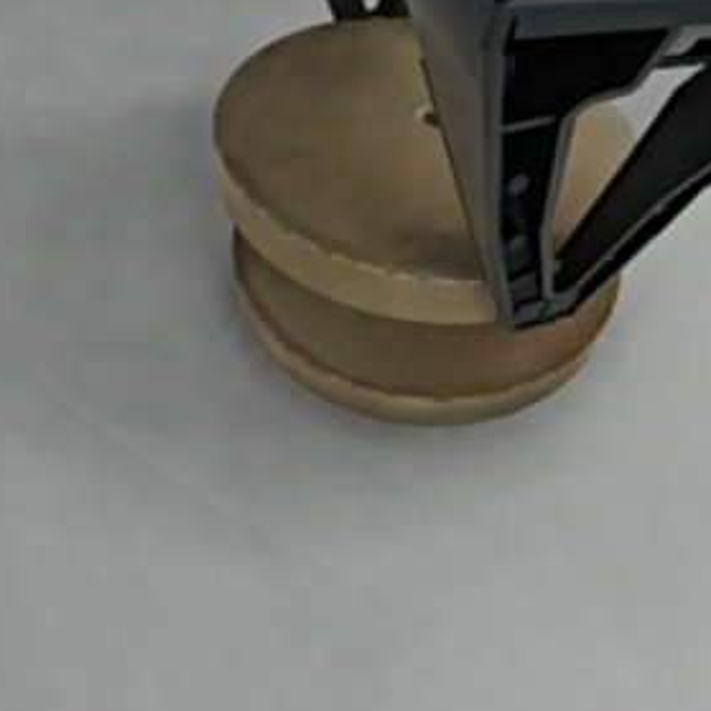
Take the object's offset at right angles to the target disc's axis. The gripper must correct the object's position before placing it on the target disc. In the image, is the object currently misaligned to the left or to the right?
To the left
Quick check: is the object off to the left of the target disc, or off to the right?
It's off to the left.
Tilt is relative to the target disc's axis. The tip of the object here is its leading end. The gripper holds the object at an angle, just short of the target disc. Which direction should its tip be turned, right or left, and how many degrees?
Right, 4 degrees
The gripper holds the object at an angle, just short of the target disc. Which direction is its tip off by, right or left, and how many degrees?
Left, 4 degrees
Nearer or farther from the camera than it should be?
farther
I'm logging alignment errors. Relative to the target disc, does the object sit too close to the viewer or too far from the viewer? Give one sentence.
It sits too far from the viewer.
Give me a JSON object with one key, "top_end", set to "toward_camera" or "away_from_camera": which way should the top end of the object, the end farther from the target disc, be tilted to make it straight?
{"top_end": "toward_camera"}
